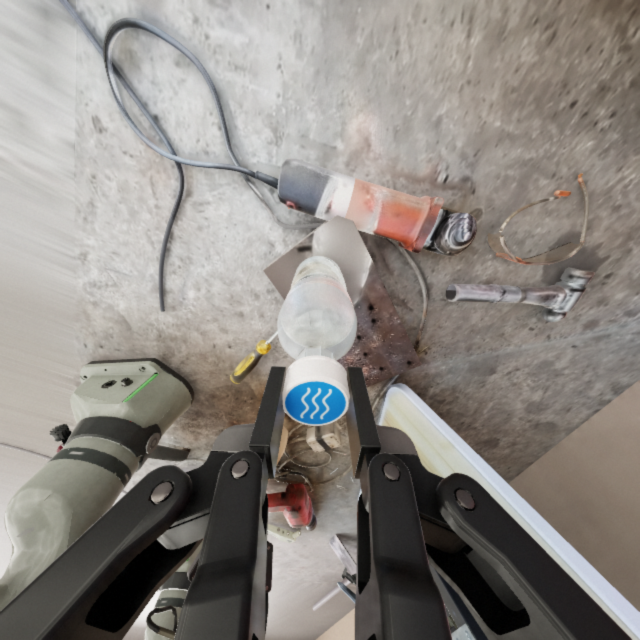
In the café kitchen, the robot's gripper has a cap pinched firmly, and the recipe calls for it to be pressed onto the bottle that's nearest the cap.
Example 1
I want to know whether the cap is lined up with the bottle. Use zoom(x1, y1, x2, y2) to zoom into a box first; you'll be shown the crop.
zoom(260, 290, 400, 430)
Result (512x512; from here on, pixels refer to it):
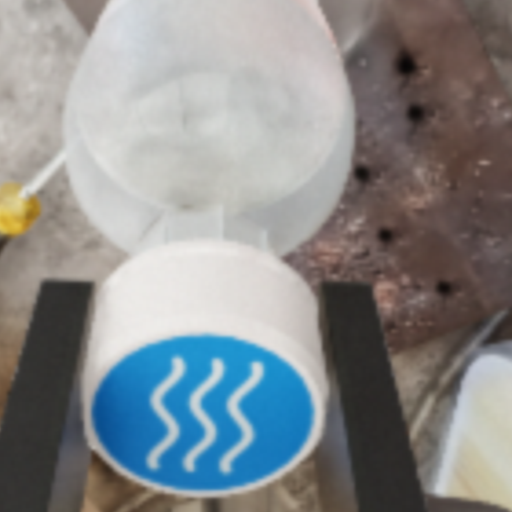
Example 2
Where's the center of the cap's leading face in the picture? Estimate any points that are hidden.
x=205, y=334
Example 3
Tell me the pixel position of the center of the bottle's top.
x=204, y=295
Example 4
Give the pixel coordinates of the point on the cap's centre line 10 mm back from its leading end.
x=204, y=391
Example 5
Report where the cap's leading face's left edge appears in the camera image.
x=87, y=332
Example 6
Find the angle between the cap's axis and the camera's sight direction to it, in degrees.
43 degrees
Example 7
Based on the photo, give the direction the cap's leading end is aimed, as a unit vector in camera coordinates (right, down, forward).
[0.00, -0.46, 0.89]
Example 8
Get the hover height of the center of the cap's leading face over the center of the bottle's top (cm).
2.8 cm
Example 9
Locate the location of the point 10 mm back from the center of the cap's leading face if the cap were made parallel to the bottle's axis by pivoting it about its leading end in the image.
x=204, y=391
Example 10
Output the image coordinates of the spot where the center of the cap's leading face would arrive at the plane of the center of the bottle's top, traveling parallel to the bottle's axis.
x=207, y=216
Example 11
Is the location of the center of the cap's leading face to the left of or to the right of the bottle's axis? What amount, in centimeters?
0.0 cm
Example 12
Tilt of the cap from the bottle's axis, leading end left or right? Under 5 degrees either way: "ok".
ok
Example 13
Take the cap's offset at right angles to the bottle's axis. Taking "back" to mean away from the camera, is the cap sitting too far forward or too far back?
too far forward
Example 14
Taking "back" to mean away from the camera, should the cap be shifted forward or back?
back
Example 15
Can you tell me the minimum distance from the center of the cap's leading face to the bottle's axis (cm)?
1.7 cm
